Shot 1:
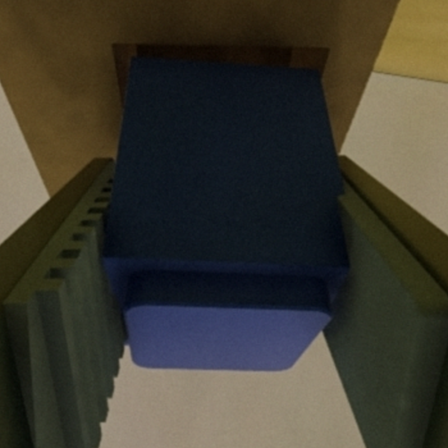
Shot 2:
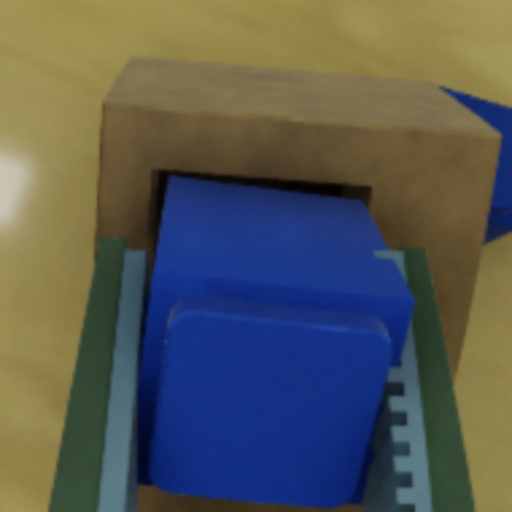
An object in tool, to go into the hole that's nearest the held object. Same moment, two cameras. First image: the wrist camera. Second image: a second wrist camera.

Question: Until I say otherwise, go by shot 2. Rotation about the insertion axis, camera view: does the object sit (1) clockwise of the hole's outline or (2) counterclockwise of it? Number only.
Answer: 1

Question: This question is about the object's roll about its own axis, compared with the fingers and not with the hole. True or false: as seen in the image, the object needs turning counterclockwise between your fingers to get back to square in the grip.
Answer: True

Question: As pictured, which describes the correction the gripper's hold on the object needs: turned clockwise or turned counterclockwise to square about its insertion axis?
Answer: It needs to be turned counterclockwise.

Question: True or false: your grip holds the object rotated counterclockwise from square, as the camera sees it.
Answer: False
